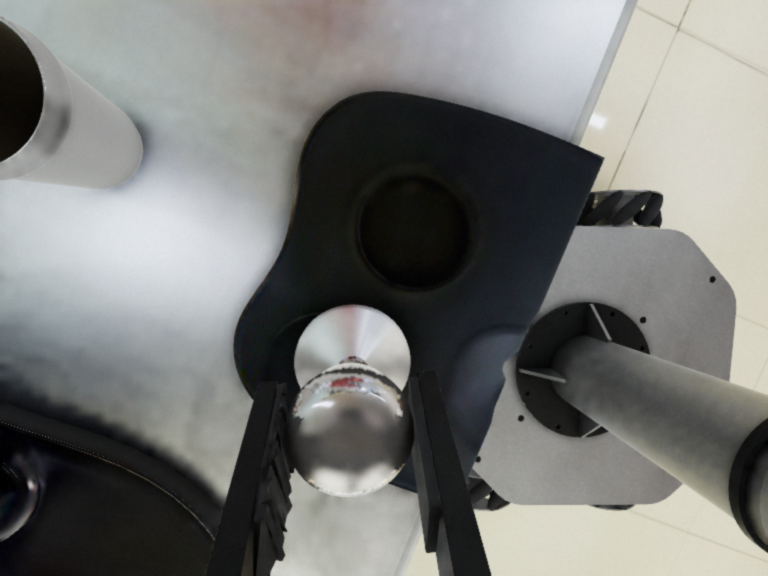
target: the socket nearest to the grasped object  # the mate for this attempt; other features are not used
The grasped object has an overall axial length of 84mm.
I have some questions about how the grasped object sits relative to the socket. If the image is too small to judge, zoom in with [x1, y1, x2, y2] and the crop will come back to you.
[210, 200, 500, 490]
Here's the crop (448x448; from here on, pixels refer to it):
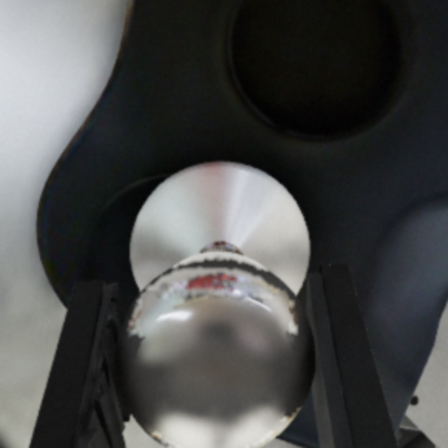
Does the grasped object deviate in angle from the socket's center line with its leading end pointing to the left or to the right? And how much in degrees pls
1° left
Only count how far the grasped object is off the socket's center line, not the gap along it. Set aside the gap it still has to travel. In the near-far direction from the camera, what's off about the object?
It's too near the camera.
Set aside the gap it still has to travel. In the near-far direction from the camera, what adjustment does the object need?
Move it farther from the camera.
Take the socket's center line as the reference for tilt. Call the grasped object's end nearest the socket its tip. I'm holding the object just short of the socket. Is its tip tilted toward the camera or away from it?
Toward the camera.
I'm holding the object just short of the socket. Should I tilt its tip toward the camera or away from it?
Away from the camera.
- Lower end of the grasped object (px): (220, 247)
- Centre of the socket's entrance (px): (176, 268)
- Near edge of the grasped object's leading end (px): (237, 162)
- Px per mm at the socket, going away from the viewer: 2.8
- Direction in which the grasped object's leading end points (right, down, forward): [-0.06, -0.15, 0.99]
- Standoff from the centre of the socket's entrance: 11.2 mm
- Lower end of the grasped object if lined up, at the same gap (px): (173, 277)
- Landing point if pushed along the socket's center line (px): (221, 239)
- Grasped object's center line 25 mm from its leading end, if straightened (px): (219, 268)
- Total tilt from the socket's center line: 4°
